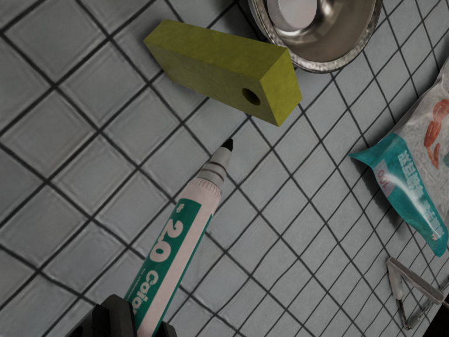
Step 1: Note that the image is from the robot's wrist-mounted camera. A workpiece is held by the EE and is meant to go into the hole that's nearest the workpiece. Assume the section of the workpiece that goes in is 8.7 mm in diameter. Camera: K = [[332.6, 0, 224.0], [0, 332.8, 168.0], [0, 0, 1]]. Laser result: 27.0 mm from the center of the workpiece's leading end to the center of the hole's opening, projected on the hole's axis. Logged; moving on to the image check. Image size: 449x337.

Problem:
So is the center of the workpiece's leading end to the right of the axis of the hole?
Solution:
Yes
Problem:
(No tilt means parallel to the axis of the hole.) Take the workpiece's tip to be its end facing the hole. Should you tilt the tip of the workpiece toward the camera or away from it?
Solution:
toward
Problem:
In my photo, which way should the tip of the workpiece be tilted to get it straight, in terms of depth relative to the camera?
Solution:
Toward the camera
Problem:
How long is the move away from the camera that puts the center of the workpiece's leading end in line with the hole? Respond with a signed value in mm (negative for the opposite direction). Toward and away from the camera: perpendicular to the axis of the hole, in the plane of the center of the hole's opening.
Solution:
+8.9
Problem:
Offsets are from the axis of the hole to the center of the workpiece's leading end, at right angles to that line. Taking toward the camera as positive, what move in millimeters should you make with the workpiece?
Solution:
-8.9 mm
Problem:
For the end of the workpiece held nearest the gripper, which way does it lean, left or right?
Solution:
right
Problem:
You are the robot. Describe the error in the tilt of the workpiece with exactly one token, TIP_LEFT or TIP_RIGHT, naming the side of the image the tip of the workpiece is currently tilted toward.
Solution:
TIP_LEFT
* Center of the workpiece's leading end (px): [231, 139]
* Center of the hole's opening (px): [250, 97]
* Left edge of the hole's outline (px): [242, 89]
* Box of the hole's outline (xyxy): [241, 88, 260, 105]
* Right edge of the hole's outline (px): [259, 104]
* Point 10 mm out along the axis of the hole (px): [239, 110]
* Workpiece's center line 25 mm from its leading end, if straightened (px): [198, 178]
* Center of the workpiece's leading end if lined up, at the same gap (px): [218, 134]
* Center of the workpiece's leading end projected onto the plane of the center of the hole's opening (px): [265, 99]
